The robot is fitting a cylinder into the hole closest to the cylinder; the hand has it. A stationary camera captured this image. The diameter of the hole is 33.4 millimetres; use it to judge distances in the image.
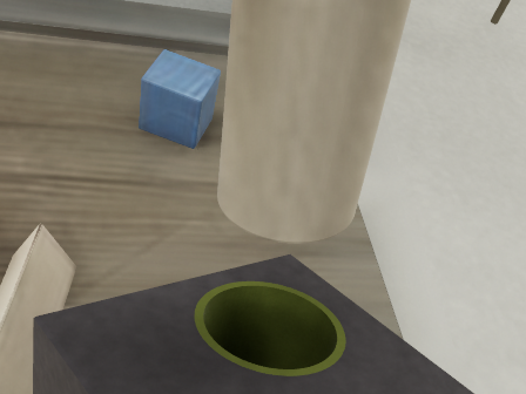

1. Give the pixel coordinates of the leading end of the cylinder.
(286, 202)
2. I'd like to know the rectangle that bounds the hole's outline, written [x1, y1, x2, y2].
[203, 285, 337, 369]
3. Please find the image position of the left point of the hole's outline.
(204, 306)
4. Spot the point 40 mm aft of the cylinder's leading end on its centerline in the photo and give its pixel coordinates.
(318, 10)
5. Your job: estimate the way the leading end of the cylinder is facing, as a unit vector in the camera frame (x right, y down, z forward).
[-0.10, 0.74, 0.67]
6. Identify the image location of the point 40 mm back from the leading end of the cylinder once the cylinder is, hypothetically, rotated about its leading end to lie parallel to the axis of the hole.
(335, 3)
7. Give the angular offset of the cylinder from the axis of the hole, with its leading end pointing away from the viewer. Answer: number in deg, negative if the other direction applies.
11
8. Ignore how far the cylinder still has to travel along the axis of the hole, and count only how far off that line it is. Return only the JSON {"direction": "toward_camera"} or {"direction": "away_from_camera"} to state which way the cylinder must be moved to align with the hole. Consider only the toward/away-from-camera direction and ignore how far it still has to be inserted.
{"direction": "away_from_camera"}
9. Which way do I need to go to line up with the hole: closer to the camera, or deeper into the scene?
Deeper into the scene.
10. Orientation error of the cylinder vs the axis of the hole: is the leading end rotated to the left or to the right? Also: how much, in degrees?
Right, 4 deg
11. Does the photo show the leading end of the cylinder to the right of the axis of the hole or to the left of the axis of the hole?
Left
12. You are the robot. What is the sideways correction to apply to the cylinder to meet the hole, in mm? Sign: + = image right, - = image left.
+4 mm
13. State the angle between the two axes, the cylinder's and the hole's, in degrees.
11 deg
